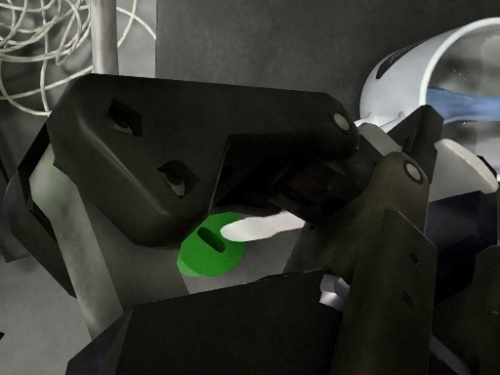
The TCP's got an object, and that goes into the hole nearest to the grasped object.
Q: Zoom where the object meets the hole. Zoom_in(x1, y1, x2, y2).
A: zoom_in(160, 200, 260, 300)
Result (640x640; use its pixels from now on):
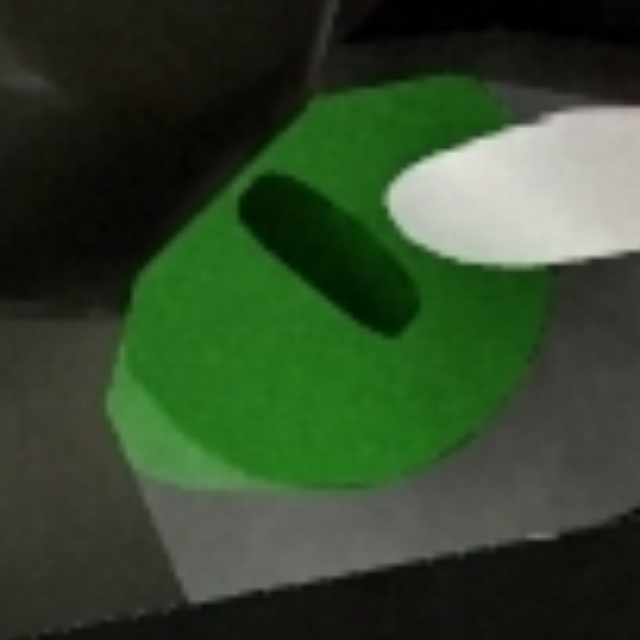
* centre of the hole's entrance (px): (332, 251)
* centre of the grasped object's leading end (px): (412, 229)
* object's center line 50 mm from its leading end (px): (577, 181)

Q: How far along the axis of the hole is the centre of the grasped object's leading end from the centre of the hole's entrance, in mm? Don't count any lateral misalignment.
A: Unclear when looking along the axis: probably 0 to 10 mm. A side view would settle it.
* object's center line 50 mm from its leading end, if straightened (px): (576, 185)
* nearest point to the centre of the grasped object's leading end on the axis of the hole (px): (338, 249)
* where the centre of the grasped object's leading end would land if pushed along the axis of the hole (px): (406, 230)

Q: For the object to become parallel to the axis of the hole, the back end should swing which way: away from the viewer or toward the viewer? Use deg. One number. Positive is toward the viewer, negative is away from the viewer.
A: 0

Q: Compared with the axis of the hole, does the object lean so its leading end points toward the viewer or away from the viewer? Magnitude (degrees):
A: 0 deg

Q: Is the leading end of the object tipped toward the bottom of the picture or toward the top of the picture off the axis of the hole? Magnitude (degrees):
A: 0 deg

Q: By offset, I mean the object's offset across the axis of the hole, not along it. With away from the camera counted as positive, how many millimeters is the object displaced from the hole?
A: 7.5 mm

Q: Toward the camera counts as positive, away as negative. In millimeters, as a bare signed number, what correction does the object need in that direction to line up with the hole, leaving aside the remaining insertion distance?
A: 7.5
